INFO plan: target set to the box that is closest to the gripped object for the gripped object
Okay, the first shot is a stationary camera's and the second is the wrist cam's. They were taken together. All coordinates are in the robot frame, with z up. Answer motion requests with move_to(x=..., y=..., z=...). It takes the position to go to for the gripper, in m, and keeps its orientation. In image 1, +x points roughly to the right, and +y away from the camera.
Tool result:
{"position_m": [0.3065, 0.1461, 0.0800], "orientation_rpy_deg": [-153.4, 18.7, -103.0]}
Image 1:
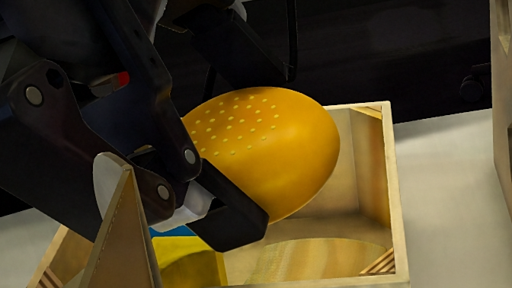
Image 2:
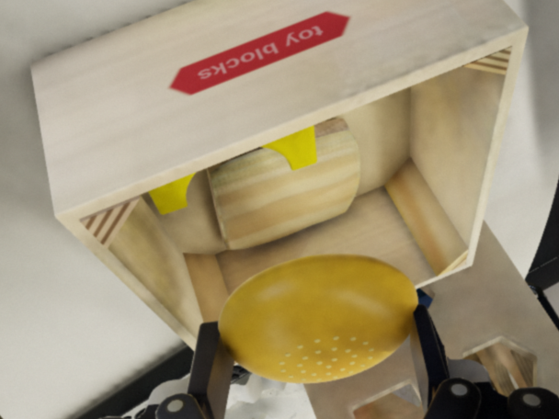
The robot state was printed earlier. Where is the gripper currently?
[0.3065, 0.1461, 0.0800]

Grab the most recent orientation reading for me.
[-153.4, 18.7, -103.0]

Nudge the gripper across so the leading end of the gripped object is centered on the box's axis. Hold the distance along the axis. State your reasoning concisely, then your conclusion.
Now at [0.3065, 0.1461, 0.0800]
Move by [-0.0077, 0.0138, 0.0000]
x: 0.3065 - 0.0077 = 0.2988
y: 0.1461 + 0.0138 = 0.1599
z: 0.0800 + 0.0000 = 0.0800
Answer: move_to(x=0.2988, y=0.1599, z=0.0800)

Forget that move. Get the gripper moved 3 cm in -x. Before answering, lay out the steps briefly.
Now at [0.3065, 0.1461, 0.0800]
Move by [-0.0300, 0.0000, 0.0000]
x: 0.3065 - 0.0300 = 0.2765
y: 0.1461 + 0.0000 = 0.1461
z: 0.0800 + 0.0000 = 0.0800
Answer: move_to(x=0.2765, y=0.1461, z=0.0800)
